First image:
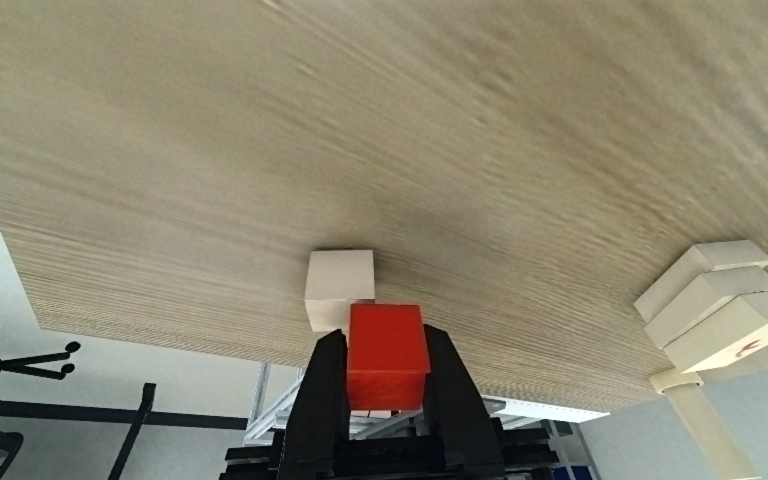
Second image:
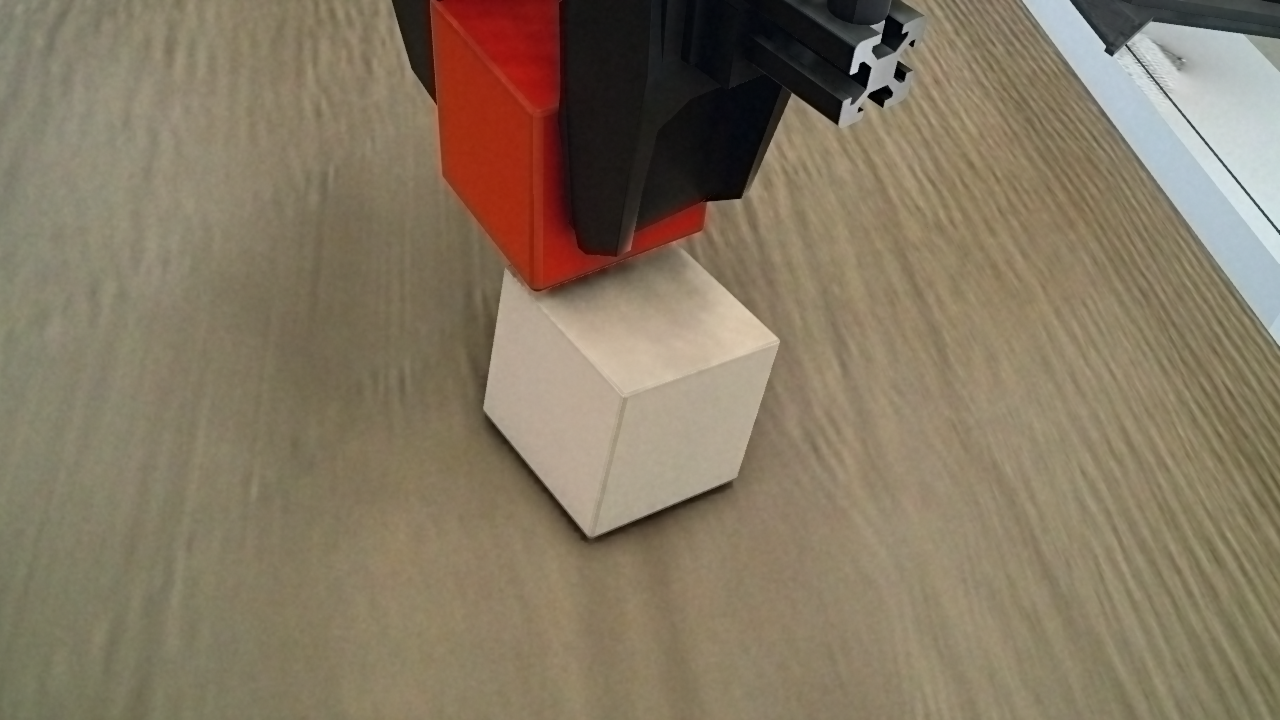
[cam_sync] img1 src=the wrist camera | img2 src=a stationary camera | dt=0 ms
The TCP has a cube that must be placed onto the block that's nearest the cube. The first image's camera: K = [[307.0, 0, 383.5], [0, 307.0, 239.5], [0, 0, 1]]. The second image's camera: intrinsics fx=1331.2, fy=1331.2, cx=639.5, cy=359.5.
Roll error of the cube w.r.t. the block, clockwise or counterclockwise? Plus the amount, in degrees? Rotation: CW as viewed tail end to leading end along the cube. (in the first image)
4° clockwise
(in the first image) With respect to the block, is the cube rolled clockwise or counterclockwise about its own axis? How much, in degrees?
4° clockwise
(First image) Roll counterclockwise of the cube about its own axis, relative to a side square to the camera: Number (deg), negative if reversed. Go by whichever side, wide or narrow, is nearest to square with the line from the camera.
-7
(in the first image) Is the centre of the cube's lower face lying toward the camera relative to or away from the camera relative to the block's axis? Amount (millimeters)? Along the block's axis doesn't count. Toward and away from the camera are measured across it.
1.3 mm toward
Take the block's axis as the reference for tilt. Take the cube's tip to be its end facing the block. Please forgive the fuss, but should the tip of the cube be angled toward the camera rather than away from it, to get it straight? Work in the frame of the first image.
Yes
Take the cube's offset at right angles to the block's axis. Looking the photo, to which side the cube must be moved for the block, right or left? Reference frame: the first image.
Left
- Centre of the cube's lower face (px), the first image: [382, 325]
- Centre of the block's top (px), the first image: [341, 316]
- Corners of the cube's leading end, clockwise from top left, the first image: [350, 302], [420, 304], [410, 344], [348, 343]
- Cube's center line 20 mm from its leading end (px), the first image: [384, 366]
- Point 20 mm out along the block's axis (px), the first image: [340, 360]
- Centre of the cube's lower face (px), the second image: [571, 202]
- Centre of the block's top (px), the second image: [642, 301]
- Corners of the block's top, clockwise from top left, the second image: [501, 263], [657, 222], [783, 340], [624, 396]
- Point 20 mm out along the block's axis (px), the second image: [672, 185]
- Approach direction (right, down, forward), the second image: [-0.20, 0.75, 0.63]
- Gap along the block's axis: 5.3 mm
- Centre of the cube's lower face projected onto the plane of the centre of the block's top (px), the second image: [565, 232]
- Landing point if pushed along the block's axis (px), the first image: [381, 314]
